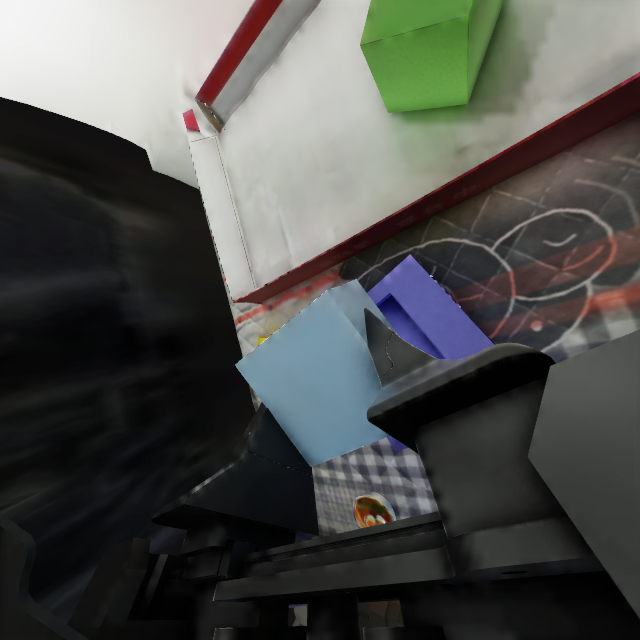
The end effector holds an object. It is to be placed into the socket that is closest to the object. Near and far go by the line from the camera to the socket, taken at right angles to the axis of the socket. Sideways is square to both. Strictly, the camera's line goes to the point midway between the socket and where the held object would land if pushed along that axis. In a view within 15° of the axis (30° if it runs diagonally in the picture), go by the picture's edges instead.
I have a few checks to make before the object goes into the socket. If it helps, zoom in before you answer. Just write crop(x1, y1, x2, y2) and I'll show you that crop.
crop(150, 180, 470, 500)
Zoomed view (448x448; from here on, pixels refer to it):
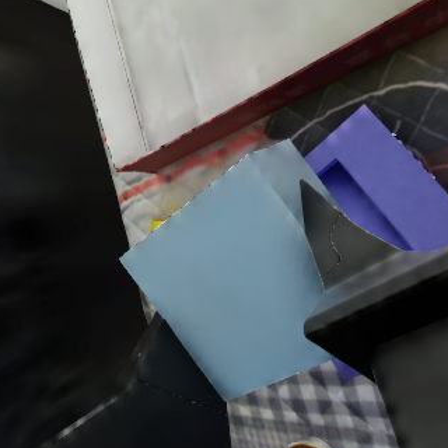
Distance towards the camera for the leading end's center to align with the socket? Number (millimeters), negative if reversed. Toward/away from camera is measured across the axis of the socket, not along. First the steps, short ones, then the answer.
Leading end at [277, 228], socket at [327, 236]
Gap along the axis ≈ 42.7 mm
Pushed straight in, it lands at [308, 216]
Its miss has a component of 7.5 px farther from the camera
Scale that way ≈ 1.65 px/mm
Offset = 7.5 / 1.65 = 4.5 mm
=> 4.5
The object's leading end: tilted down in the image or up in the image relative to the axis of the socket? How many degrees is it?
up, 14°
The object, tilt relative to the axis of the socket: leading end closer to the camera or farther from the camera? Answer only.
farther
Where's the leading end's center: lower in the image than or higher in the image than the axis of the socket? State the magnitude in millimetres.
higher, 14.8 mm
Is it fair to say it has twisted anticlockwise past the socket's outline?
No
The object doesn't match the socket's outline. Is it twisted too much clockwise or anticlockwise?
clockwise
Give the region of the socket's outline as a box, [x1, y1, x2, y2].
[258, 157, 418, 311]
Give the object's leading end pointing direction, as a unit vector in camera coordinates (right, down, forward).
[0.33, -0.24, 0.91]
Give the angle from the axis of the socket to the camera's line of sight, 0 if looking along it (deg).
20°
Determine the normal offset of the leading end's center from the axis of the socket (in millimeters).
15.5 mm
